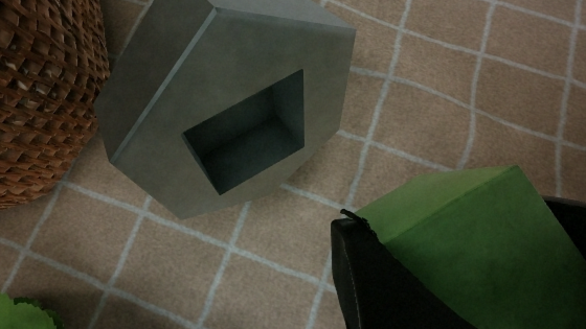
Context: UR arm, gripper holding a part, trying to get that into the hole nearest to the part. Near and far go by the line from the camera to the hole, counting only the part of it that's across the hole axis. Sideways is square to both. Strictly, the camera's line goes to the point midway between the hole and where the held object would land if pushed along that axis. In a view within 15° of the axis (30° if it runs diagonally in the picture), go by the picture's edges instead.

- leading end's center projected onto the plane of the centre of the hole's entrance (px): (318, 118)
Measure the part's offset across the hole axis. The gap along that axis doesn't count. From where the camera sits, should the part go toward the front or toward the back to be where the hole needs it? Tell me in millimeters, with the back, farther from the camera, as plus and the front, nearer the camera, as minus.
-14.0 mm
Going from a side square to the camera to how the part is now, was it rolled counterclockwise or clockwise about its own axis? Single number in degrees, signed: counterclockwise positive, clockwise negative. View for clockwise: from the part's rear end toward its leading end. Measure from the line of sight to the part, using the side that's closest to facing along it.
-22.3
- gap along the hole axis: 0.0364 m
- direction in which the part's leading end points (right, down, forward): [-0.51, -0.86, 0.09]
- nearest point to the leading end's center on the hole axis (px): (326, 242)
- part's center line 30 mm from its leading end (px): (465, 302)
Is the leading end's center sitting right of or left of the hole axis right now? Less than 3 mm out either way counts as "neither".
right
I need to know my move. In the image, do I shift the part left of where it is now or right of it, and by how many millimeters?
Left of it, 20.2 mm
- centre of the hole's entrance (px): (254, 142)
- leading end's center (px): (399, 201)
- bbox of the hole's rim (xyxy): [177, 67, 304, 195]
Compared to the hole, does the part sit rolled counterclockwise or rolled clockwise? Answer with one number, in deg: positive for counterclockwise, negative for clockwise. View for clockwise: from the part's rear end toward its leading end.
6.5
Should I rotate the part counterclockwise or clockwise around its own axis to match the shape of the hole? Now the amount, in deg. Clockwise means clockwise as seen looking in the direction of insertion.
clockwise, 6.5°
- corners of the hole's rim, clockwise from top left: (177, 135), (303, 67), (304, 147), (219, 195)
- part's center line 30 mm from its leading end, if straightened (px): (509, 312)
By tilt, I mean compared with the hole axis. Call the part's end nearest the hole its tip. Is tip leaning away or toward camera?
toward
